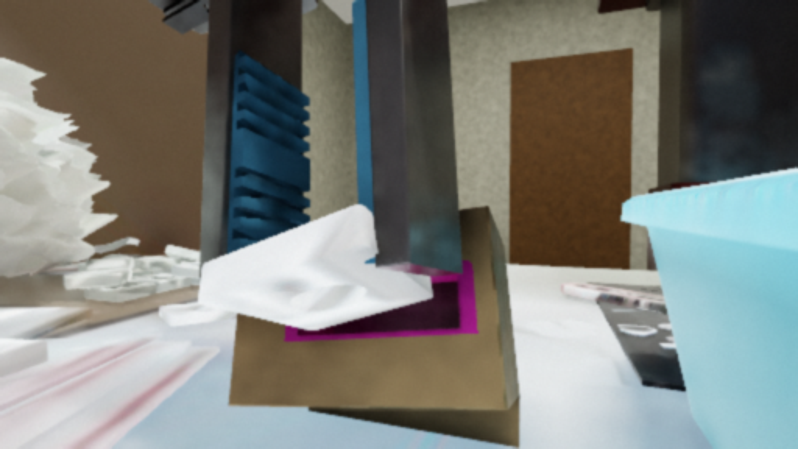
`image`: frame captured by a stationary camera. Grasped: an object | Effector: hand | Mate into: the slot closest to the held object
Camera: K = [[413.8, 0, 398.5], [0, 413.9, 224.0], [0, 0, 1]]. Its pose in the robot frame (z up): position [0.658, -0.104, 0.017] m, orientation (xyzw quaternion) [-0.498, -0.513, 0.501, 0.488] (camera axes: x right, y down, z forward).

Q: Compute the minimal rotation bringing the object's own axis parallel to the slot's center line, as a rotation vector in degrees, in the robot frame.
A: [-1, 6, 9]
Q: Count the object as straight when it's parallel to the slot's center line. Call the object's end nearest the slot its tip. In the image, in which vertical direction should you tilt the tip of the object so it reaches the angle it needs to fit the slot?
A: Up
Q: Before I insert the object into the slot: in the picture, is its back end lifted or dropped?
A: Lifted
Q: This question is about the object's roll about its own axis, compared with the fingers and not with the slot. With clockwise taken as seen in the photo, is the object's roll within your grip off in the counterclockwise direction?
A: Yes
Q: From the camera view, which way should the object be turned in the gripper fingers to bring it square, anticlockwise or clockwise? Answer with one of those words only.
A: clockwise
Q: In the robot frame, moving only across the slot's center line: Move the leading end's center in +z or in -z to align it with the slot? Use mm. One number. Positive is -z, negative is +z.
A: 0
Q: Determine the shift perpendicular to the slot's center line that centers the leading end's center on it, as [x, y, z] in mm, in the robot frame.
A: [0.1, -0.1, -0.4]
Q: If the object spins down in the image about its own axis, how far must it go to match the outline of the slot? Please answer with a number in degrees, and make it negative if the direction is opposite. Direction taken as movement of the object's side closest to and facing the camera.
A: +9.2
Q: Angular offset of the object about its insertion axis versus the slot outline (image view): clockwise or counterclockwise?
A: counterclockwise
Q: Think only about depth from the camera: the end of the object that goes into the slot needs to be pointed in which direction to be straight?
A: Away from the camera
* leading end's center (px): [368, 299]
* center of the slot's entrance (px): [373, 302]
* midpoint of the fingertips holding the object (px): [330, 275]
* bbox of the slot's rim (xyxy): [297, 265, 460, 336]
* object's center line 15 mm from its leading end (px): [326, 279]
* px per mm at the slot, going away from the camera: 4.2
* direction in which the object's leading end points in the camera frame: [0.46, 0.38, 0.80]
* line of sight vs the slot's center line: 23.6°
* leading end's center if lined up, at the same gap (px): [368, 300]
